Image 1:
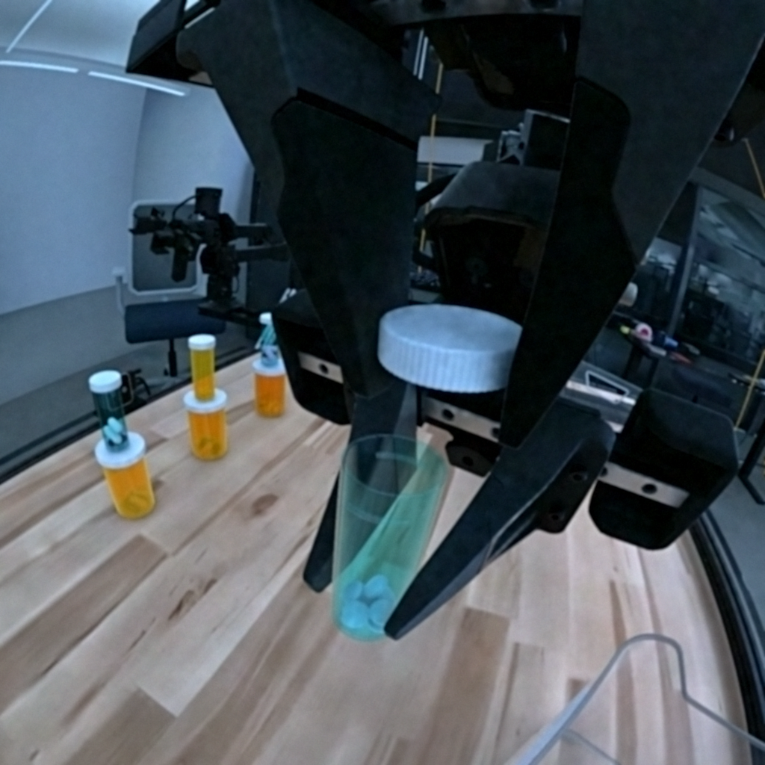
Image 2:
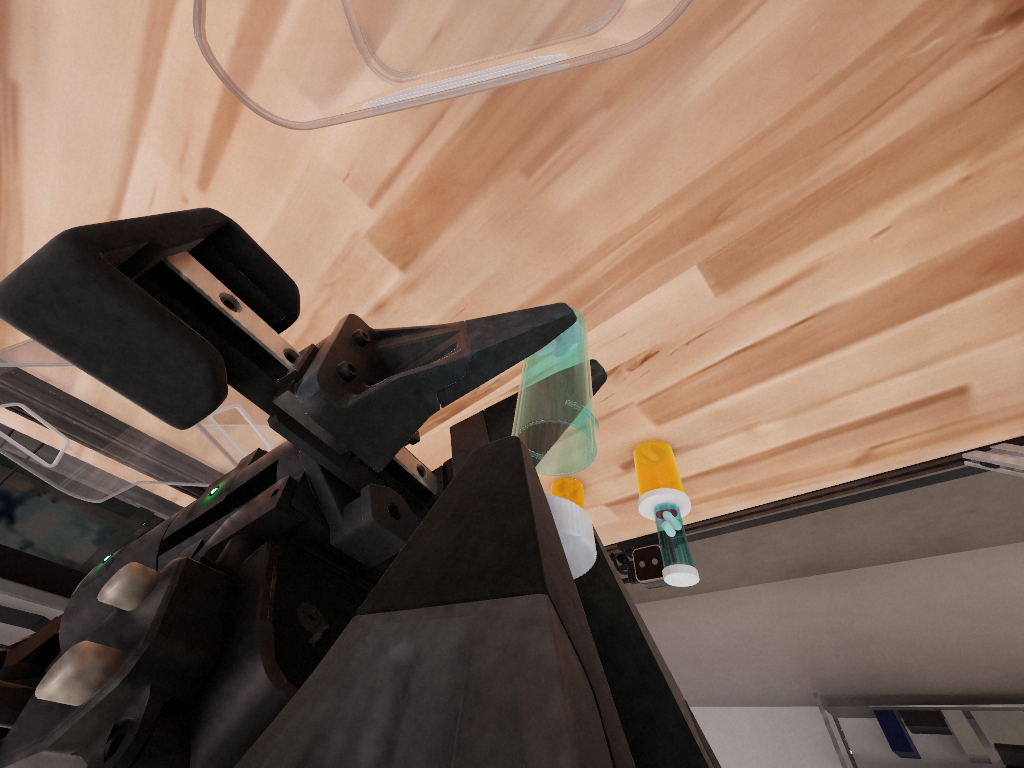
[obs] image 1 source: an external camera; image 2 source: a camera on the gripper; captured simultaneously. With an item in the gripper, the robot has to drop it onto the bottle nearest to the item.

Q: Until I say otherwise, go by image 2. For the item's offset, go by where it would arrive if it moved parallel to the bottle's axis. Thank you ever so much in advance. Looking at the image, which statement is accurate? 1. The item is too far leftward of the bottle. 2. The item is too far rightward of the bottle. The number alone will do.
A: 1

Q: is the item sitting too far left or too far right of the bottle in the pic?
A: too far left

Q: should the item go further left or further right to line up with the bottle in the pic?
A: further right

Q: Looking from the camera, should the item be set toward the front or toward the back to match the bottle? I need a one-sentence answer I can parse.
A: It should be set toward the back.

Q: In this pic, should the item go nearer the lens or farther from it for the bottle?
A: Farther

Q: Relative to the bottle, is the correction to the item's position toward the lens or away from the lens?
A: Away from the lens

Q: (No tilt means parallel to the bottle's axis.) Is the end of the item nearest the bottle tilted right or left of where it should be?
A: left
